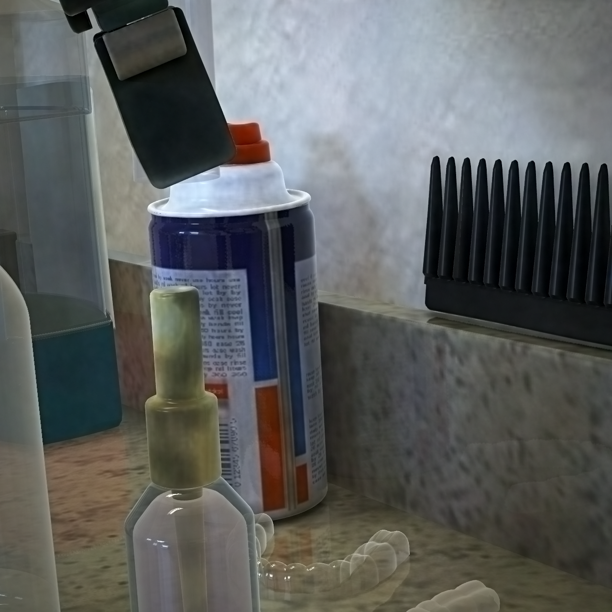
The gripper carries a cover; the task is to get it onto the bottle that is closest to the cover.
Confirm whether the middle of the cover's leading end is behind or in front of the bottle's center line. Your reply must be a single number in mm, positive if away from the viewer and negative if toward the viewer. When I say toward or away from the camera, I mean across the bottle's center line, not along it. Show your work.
Leading end at (177, 178), bottle at (174, 289)
Gap along the axis ≈ 26.7 mm
Pushed straight on, it lands at (185, 286)
Its miss has a component of 2.4 px away from the viewer
Scale that way ≈ 0.75 px/mm
Offset = 2.4 / 0.75 = 3.2 mm
So: +3.2
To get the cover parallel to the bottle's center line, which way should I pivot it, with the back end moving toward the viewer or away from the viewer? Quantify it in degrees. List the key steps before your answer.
If it were straight, the cover would be seen about 84° from end-on
It's seen about 83° from end-on
Its back end leans 84 - 83 = 1° toward the viewer, so its leading end points away from the viewer
So: away, 1 degree
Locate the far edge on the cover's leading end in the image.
(176, 173)
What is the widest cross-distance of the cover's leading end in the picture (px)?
87 px
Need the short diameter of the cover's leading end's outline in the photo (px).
10 px
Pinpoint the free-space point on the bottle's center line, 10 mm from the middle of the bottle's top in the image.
(170, 249)
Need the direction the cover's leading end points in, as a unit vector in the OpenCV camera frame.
[0.04, 0.98, 0.21]
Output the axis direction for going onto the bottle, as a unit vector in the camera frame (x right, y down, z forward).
[0.06, 0.98, 0.20]
